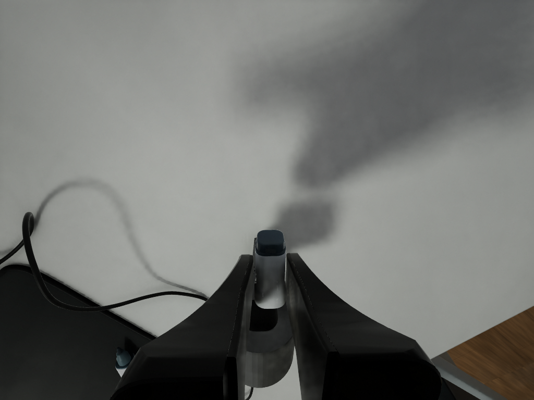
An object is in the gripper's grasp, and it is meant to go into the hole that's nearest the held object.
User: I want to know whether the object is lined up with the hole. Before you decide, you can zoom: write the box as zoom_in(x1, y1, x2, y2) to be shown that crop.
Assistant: zoom_in(190, 220, 330, 360)
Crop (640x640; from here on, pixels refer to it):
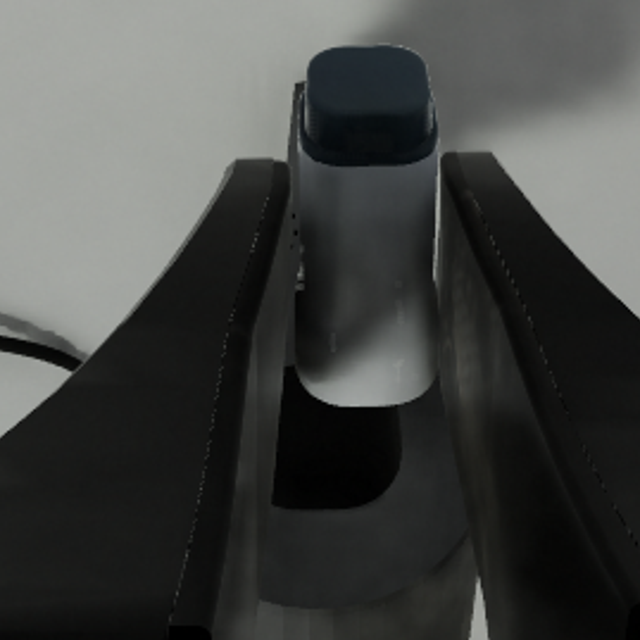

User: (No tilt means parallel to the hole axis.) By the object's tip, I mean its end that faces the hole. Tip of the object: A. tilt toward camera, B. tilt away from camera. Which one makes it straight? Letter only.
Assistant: B

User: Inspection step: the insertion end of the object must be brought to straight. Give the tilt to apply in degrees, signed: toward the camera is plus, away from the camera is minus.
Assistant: -2°

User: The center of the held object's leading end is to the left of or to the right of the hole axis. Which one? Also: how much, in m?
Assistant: 0.0050 m right
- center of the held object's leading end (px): [366, 346]
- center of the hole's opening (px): [320, 432]
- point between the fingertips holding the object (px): [362, 222]
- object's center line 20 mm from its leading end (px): [367, 206]
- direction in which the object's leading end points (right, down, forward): [0.00, 0.89, 0.45]
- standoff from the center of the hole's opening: 0.0147 m
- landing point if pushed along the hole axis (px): [363, 432]
